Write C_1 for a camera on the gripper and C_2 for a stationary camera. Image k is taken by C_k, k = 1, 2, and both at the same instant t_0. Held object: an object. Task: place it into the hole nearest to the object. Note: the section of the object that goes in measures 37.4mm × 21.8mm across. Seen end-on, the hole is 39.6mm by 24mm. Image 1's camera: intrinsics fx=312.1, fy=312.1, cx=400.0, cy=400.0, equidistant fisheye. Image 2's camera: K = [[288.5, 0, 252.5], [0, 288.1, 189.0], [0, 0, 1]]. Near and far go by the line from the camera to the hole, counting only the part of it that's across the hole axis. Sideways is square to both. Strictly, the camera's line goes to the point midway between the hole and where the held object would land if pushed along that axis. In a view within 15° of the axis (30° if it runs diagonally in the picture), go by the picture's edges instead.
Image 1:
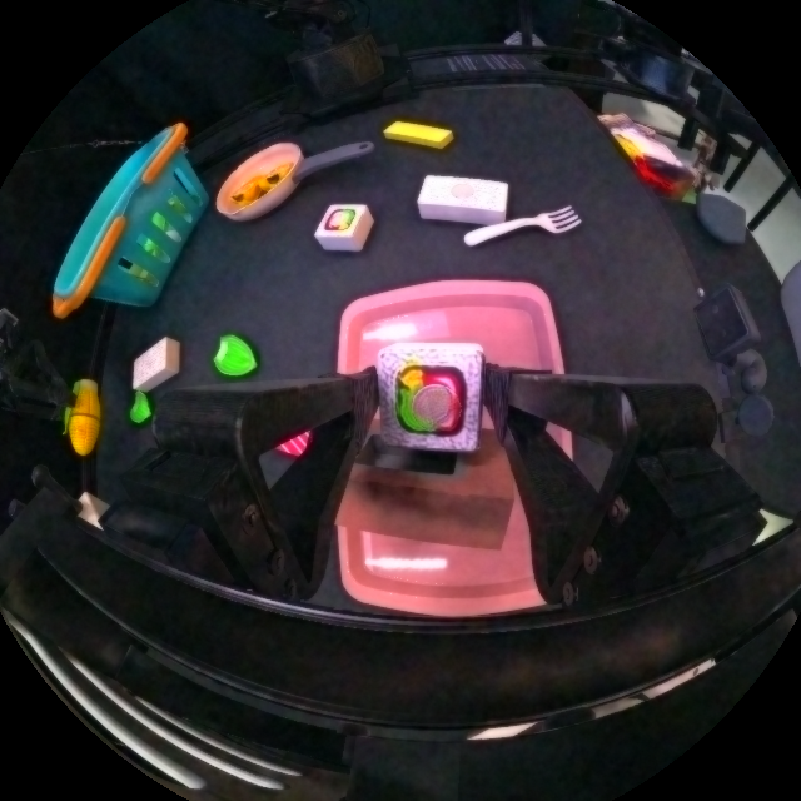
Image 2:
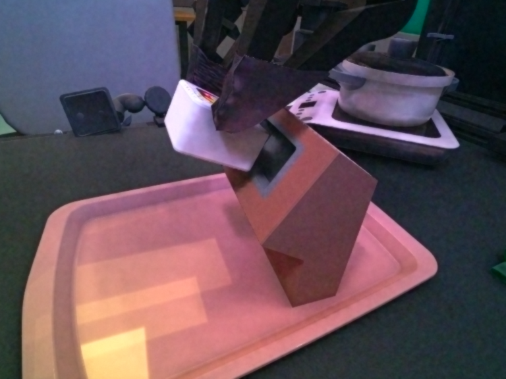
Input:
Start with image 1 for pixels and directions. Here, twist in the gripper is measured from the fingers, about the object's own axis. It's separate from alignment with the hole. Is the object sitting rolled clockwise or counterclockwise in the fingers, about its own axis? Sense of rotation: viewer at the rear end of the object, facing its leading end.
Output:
clockwise
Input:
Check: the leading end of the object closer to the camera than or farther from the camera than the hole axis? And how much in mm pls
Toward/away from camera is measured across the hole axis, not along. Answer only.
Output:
closer, 0.3 mm
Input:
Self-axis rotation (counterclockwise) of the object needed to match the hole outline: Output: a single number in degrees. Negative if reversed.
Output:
-2
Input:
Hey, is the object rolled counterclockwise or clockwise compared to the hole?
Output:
counterclockwise
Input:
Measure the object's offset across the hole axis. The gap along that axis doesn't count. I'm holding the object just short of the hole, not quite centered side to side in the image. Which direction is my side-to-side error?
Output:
Rightward.
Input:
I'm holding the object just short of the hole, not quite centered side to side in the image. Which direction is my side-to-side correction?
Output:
Leftward.
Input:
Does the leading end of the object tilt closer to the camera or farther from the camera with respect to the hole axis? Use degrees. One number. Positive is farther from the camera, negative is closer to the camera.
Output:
-8
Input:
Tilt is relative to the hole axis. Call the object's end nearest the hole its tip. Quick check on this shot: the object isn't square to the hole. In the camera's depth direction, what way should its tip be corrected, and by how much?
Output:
Away from the camera, 8°
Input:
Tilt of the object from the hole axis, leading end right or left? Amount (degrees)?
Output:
left, 1 degree
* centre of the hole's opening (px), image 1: [408, 452]
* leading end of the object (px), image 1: [432, 441]
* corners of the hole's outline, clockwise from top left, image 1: [372, 433], [459, 442], [453, 475], [353, 463]
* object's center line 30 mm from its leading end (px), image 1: [434, 366]
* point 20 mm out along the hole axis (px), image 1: [407, 409]
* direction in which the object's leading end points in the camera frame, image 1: [0.01, 0.96, 0.27]
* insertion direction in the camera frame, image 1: [0.03, 0.91, 0.41]
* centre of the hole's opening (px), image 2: [264, 150]
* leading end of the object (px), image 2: [247, 139]
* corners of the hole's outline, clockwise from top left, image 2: [264, 116], [297, 148], [264, 190], [239, 151]
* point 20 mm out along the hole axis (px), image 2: [232, 131]
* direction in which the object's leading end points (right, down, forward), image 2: [0.82, 0.24, 0.53]
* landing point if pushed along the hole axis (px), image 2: [256, 144]
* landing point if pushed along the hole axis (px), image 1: [432, 453]
